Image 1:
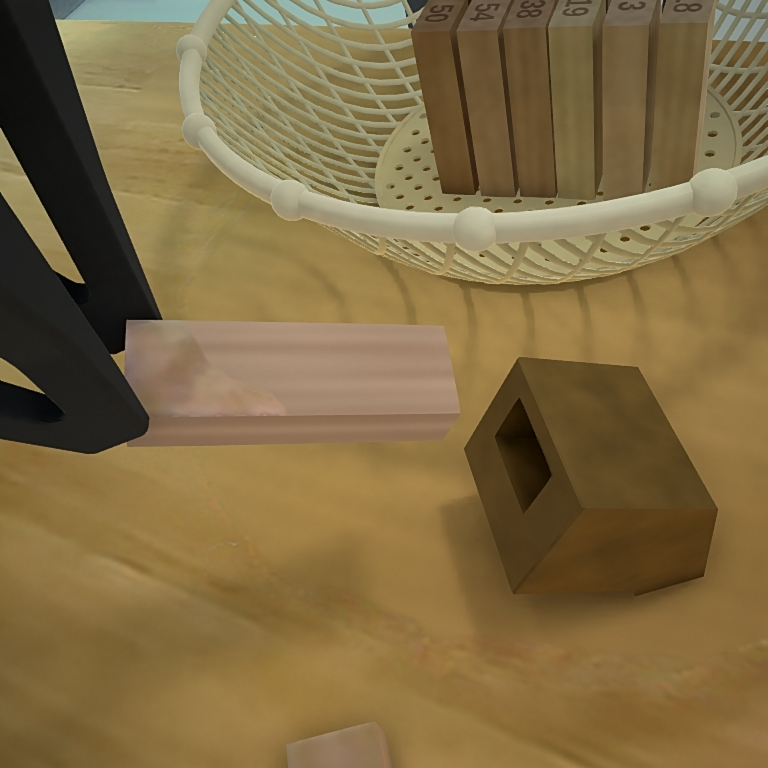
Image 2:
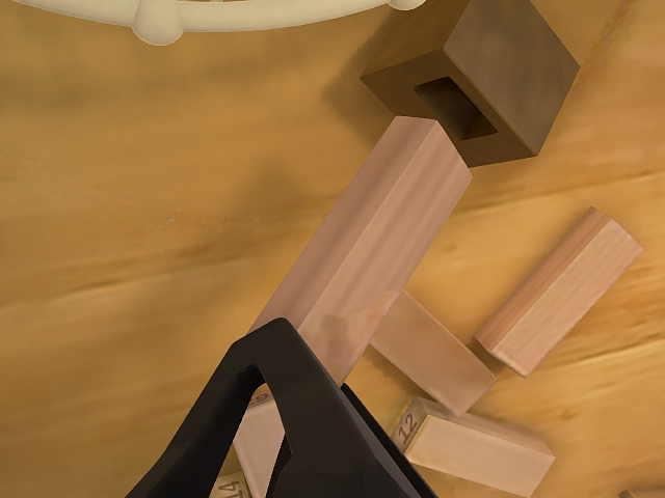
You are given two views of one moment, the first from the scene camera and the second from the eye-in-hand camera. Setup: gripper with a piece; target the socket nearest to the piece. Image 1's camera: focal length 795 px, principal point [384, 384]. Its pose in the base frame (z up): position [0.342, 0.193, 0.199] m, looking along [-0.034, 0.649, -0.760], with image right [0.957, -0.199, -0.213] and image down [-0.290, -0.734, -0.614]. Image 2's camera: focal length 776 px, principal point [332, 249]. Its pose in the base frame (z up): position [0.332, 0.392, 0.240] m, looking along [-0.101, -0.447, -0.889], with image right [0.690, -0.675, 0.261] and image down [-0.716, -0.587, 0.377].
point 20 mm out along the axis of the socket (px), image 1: [443, 451]
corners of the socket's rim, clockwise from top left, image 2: [410, 87], [448, 75], [499, 132], [460, 141]
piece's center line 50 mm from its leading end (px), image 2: [327, 309]
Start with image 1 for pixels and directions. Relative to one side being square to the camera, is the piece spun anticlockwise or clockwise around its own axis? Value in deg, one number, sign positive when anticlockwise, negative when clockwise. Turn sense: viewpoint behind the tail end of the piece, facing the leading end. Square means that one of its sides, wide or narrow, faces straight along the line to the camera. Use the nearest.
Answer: 28.4
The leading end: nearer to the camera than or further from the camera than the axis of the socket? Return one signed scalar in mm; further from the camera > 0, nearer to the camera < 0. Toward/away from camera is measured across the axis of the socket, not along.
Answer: -4.6
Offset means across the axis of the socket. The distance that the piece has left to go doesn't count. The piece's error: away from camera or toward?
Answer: Toward the camera.
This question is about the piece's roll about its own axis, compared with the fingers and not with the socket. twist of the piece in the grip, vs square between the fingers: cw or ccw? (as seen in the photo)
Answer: cw
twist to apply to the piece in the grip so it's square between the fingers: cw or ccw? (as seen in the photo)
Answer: ccw
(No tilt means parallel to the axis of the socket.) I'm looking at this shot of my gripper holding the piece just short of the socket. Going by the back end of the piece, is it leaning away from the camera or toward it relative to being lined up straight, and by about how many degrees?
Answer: Away from the camera, 5.6°
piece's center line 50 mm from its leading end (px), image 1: [209, 383]
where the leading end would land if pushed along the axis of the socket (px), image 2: [472, 79]
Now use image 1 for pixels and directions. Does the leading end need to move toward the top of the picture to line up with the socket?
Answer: no
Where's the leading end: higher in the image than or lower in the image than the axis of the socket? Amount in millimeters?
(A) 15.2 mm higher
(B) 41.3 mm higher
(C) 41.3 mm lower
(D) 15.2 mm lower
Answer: A
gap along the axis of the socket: 22.9 mm
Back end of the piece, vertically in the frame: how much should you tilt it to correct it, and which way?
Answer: 3.6°, up
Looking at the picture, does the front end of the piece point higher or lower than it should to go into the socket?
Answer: higher
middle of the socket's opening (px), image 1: [521, 454]
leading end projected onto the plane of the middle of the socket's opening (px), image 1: [534, 389]
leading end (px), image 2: [435, 145]
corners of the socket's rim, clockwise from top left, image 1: [519, 395], [552, 475], [523, 515], [494, 436]
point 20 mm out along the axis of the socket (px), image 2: [424, 165]
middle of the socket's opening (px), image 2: [454, 109]
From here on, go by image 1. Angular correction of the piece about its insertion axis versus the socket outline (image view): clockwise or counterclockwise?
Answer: counterclockwise
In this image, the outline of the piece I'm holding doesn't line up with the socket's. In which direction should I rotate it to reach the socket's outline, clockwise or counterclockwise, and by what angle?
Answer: Counterclockwise, 14.4°.
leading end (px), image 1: [443, 383]
